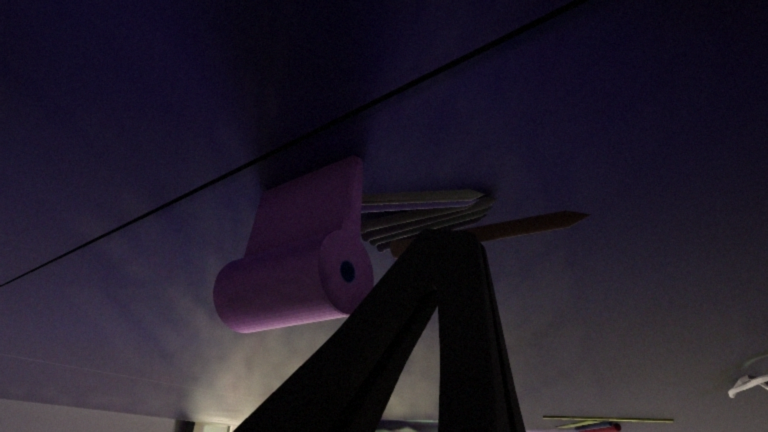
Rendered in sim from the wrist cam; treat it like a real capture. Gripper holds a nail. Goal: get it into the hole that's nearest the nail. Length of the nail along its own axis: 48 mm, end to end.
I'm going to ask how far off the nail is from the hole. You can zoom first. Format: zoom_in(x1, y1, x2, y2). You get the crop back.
zoom_in(320, 130, 530, 340)
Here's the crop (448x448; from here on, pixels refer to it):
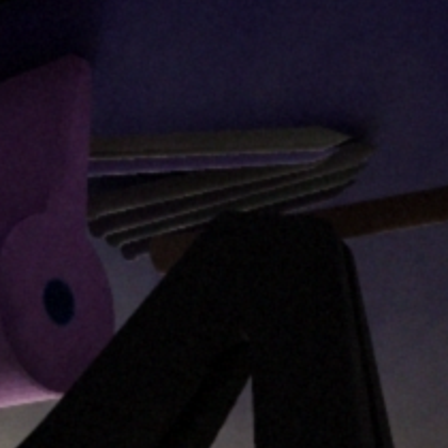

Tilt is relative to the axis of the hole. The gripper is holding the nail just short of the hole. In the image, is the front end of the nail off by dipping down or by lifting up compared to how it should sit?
up

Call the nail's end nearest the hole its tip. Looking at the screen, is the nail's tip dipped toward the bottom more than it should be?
No

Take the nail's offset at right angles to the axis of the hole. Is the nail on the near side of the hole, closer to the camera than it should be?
No

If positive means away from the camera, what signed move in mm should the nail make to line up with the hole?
-0.9 mm

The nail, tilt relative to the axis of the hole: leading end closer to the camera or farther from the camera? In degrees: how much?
8° closer

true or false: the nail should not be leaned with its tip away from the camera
false

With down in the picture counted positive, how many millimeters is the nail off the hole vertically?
-2.9 mm

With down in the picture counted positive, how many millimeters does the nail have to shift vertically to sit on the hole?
2.9 mm
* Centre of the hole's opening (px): (59,301)
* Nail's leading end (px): (156,254)
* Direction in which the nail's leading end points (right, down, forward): [-0.88, 0.19, 0.43]
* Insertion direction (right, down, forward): [-0.81, 0.24, 0.54]

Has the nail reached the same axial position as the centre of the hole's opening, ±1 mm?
No
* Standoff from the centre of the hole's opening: 15.8 mm
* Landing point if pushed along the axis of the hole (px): (58,279)
